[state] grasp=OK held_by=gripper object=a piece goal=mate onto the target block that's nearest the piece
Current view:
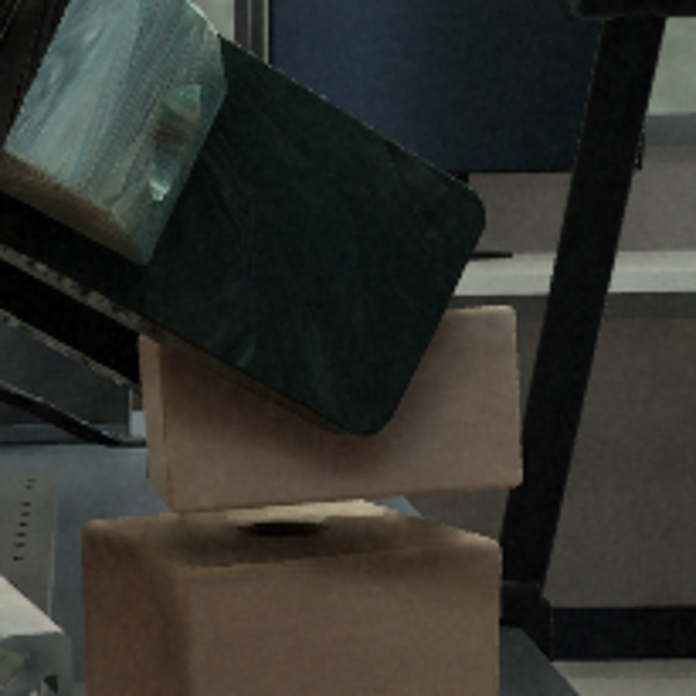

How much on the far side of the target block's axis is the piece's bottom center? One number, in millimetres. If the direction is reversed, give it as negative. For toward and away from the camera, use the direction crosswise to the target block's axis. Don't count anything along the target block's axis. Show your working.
Bottom at (321, 489), target block at (282, 528)
Gap along the axis ≈ 4.7 mm
Pushed straight on, it lands at (321, 542)
Its miss has a component of 14.0 px to the near side
Scale that way ≈ 1.91 px/mm
Offset = 14.0 / 1.91 = 7.3 mm
So: -7.3

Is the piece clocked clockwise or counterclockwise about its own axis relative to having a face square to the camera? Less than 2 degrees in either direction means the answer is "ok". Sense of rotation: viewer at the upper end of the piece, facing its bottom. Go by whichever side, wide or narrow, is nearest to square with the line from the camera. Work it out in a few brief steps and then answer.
Across its bottom, its midline runs from (158, 502) to (483, 476)
Square to the camera, that would run from (158, 500) to (487, 478)
So it's rolled about 9° counterclockwise
So: counterclockwise

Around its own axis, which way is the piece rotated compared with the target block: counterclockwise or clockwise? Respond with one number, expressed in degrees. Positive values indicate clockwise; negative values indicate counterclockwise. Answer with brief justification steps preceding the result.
Across its bottom, its midline runs from (158, 502) to (483, 476)
Matched to the target block, that would run from (169, 505) to (465, 474)
So it's rolled about 17° clockwise
So: 17

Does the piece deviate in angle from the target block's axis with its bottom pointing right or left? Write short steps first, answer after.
Bottom at (321, 489)
10 mm back along its center line: (315, 374)
If it were straight, that would be at (322, 374)
The difference has a component of 6.9 px left
At about 11.47 px/mm, that's 6.9 / 11.47 = 0.6 mm
Its upper end leans asin(0.6 / 10) = 3° that way, so its bottom points right
So: right

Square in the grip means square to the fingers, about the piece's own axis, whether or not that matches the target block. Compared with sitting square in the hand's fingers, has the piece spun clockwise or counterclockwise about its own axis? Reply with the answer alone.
clockwise

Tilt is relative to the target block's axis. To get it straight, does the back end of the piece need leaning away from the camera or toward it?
Toward the camera

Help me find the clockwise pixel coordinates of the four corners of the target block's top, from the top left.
(75, 518), (356, 494), (509, 539), (191, 570)

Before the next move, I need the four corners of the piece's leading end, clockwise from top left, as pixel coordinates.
(147, 491), (447, 467), (527, 487), (171, 516)
